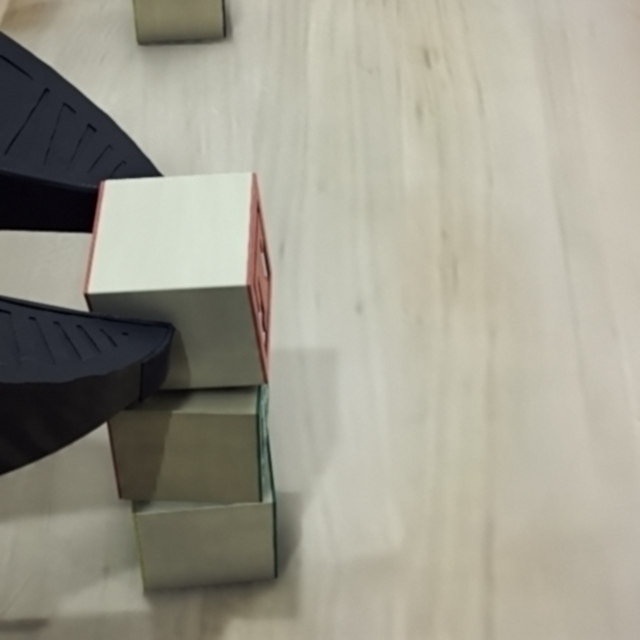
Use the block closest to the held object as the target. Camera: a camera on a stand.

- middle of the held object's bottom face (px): (196, 331)
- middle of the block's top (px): (188, 356)
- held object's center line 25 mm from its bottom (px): (176, 245)
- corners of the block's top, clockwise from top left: (122, 302), (268, 305), (260, 414), (103, 410)
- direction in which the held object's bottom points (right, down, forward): [0.08, 0.65, 0.76]
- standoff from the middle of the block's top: 3 mm
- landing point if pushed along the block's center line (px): (197, 341)
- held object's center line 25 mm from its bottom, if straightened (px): (188, 239)
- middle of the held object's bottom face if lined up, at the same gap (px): (187, 345)

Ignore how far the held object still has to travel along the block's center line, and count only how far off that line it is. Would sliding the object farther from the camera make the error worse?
Yes

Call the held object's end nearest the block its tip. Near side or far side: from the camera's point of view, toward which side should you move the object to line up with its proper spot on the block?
Near side

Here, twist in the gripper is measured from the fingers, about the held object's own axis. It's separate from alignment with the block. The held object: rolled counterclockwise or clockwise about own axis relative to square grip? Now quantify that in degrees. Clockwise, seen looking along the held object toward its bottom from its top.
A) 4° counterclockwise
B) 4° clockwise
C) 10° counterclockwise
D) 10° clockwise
B

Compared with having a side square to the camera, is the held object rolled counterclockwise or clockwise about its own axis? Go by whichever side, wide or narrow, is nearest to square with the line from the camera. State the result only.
clockwise

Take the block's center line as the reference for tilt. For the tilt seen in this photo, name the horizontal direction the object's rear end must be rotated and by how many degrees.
Right, 6°

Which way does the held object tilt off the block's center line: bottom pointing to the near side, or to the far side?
far side
